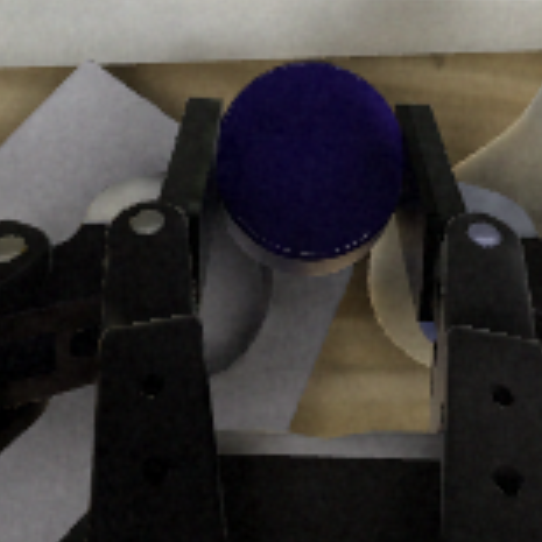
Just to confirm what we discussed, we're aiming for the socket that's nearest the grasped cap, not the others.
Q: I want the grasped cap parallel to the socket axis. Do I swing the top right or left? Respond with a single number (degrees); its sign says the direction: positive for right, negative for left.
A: 16

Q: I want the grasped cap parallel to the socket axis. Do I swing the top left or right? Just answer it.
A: Right

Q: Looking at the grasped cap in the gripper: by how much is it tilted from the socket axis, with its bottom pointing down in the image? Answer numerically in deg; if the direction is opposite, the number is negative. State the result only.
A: -6

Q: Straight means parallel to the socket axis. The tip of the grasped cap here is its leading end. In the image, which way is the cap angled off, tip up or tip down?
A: Tip up

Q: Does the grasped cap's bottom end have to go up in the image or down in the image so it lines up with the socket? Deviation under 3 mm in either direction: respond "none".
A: Down

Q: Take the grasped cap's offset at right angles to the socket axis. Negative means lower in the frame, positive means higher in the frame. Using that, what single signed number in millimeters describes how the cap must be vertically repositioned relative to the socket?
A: -11.7 mm

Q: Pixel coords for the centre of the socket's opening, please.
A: [190, 275]

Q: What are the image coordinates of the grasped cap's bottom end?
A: [307, 171]

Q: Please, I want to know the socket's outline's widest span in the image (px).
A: 196 px

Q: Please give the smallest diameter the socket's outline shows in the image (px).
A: 170 px

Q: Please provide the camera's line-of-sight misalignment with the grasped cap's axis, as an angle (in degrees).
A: 17°

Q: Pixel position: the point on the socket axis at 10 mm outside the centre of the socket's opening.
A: [200, 262]

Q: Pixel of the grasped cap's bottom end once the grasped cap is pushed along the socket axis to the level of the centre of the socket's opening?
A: [256, 231]

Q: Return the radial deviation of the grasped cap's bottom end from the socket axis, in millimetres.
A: 19.4 mm
